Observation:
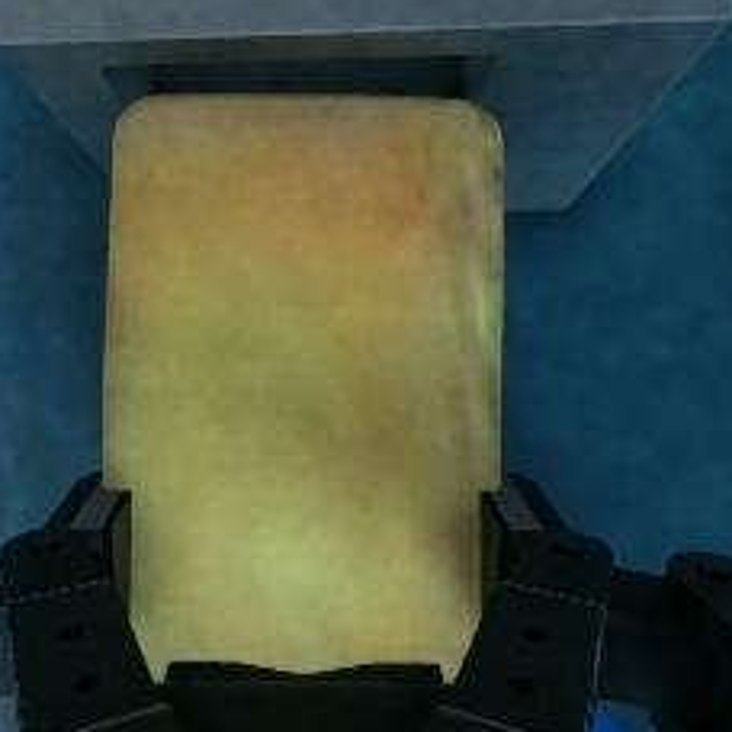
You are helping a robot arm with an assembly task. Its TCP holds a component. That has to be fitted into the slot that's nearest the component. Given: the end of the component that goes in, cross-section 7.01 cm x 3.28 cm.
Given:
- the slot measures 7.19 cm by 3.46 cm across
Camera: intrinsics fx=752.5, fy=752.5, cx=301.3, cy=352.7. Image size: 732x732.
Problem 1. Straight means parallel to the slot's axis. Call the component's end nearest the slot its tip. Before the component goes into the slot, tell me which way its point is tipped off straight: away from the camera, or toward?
Toward

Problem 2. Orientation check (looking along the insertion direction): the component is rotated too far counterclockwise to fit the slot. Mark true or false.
False

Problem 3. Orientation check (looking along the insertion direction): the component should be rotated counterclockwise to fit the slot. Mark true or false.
True

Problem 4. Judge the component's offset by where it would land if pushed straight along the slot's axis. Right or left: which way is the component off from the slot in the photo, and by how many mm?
Right, 1.0 mm

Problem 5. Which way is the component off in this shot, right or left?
It's off to the right.

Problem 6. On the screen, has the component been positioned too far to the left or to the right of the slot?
It has been positioned too far to the right.
